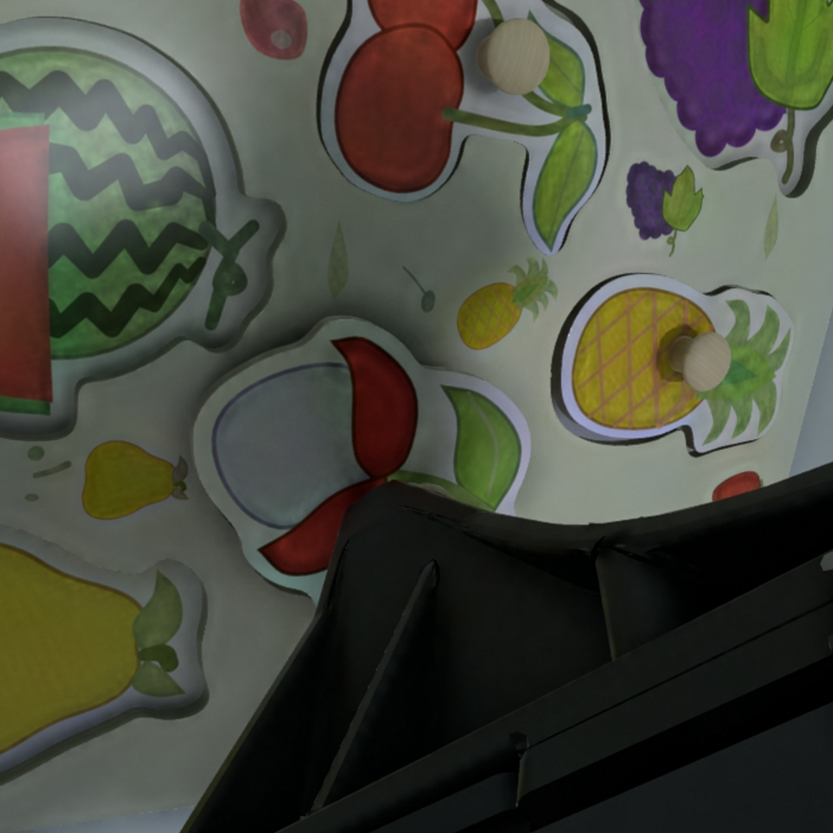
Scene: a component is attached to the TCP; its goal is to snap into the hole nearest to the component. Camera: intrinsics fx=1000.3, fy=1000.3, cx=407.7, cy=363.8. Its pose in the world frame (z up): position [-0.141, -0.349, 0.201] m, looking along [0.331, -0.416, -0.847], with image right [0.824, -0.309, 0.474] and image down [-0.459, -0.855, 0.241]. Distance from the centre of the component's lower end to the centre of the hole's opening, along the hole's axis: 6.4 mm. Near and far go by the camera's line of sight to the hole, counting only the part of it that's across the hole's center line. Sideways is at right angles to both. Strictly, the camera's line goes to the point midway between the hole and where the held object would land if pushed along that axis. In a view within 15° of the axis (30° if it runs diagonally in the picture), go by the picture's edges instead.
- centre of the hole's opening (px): (385, 488)
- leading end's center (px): (385, 481)
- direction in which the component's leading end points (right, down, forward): [-0.35, -0.23, 0.91]
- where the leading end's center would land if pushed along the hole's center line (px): (370, 470)

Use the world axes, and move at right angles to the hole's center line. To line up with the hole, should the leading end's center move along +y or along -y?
-y

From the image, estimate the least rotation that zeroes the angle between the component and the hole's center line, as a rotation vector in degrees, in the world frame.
[4, 7, 0]

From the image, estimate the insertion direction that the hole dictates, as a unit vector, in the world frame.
[0.00, 0.00, -1.00]

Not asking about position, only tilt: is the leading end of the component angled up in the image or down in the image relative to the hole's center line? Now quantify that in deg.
up, 4.2°

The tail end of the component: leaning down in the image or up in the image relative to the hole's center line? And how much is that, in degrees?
down, 4.2°

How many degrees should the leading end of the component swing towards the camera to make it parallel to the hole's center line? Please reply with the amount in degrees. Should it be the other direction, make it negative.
6.5

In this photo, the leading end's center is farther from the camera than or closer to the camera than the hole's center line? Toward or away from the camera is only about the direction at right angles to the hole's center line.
closer

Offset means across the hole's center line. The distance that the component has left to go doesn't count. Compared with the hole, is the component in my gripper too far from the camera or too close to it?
It's too close to the camera.
